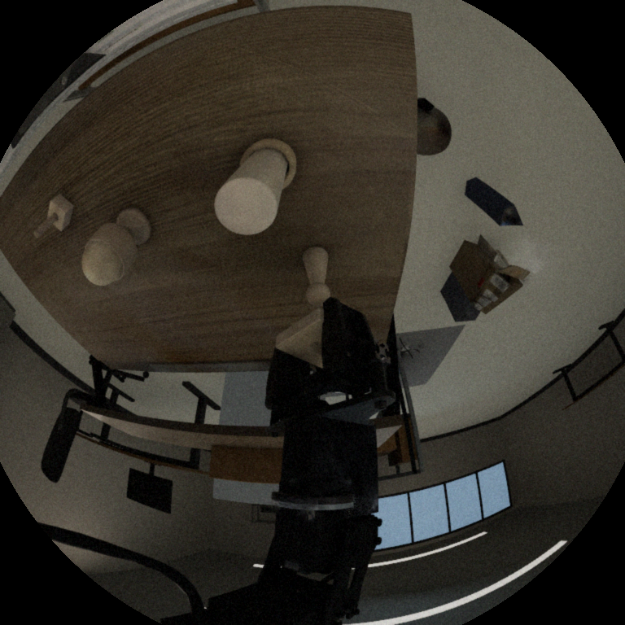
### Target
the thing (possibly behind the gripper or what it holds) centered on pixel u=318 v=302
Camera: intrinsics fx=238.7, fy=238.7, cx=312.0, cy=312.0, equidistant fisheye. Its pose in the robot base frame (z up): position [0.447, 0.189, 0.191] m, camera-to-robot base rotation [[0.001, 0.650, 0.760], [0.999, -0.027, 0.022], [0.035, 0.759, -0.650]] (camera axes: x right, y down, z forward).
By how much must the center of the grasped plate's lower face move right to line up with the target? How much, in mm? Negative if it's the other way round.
-0.5
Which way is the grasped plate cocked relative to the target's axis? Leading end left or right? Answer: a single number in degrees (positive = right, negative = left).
+3
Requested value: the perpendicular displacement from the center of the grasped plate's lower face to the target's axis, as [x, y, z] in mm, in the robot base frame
[6.6, -0.1, 0.0]
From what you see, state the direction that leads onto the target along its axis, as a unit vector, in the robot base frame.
[0.00, 0.00, -1.00]
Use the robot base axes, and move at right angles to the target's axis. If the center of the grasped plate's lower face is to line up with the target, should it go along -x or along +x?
+x
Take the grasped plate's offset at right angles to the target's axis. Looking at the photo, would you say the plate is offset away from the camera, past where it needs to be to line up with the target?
No
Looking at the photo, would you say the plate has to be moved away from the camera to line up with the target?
Yes
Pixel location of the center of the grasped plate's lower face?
[322, 335]
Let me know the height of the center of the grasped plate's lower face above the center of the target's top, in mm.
36.4 mm
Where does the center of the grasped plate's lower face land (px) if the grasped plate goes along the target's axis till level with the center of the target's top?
[319, 297]
